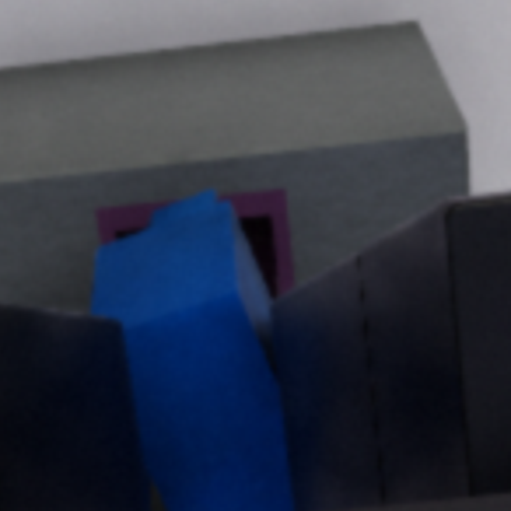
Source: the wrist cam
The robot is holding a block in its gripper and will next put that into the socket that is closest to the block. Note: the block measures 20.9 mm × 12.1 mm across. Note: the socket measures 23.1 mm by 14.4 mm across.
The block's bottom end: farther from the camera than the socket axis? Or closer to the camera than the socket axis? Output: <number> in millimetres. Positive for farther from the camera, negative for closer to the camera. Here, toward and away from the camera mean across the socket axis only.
-7
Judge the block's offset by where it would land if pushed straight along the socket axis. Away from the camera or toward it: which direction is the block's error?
Toward the camera.
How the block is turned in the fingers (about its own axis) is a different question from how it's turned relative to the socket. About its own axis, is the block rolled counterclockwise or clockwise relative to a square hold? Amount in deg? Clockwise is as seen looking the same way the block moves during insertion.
14° counterclockwise
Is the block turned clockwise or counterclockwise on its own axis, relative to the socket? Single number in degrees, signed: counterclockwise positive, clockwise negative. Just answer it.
15
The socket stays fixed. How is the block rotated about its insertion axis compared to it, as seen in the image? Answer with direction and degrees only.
counterclockwise 15 degrees
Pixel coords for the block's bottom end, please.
[206, 282]
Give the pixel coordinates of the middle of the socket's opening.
[207, 336]
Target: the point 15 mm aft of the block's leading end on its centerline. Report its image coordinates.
[209, 361]
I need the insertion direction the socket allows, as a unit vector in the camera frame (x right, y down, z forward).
[0.02, -0.40, 0.92]
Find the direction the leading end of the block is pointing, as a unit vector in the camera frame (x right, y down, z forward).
[0.03, -0.41, 0.91]
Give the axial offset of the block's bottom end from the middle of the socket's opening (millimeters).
3
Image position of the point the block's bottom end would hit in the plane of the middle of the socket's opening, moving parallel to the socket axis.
[205, 269]
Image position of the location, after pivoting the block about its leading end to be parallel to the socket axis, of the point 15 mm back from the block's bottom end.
[210, 358]
